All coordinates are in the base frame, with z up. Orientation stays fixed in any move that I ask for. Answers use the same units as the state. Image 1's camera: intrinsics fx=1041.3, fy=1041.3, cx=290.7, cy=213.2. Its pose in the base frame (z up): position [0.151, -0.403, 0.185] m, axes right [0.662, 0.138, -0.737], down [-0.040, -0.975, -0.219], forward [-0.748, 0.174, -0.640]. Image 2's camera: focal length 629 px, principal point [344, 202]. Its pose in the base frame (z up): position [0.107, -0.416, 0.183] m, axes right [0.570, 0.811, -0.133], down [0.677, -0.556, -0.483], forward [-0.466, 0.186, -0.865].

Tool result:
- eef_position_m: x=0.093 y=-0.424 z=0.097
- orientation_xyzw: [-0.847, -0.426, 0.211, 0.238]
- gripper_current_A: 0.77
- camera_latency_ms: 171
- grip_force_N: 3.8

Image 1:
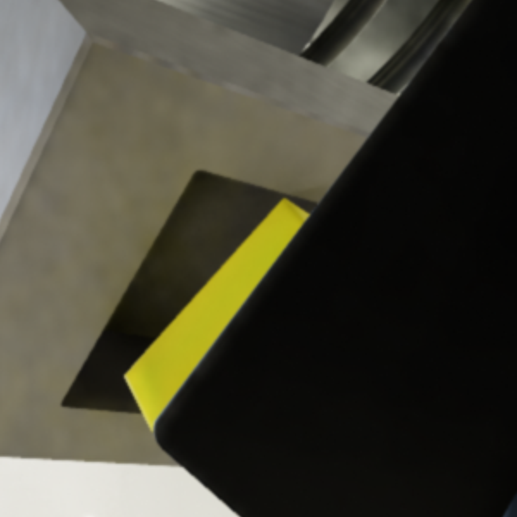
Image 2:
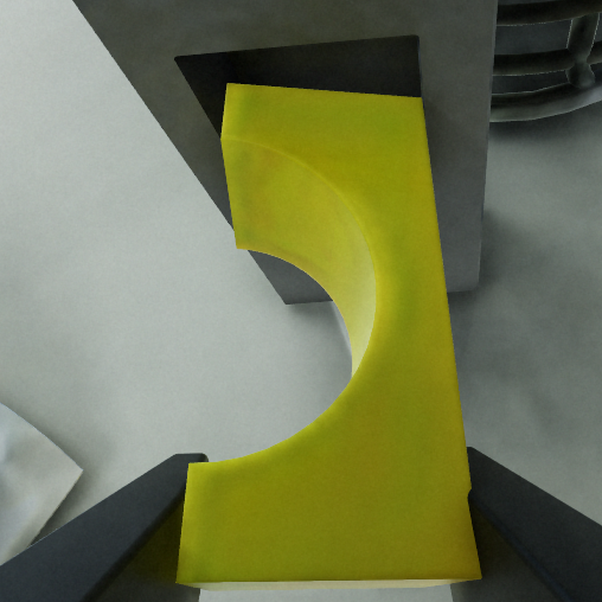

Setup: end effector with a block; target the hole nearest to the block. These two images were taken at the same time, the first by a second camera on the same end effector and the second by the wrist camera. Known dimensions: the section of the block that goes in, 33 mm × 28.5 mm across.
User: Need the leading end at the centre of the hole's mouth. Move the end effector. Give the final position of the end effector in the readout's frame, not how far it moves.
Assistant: x=0.092 y=-0.423 z=0.103
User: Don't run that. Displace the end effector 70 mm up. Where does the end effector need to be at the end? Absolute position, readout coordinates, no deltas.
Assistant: x=0.093 y=-0.424 z=0.167
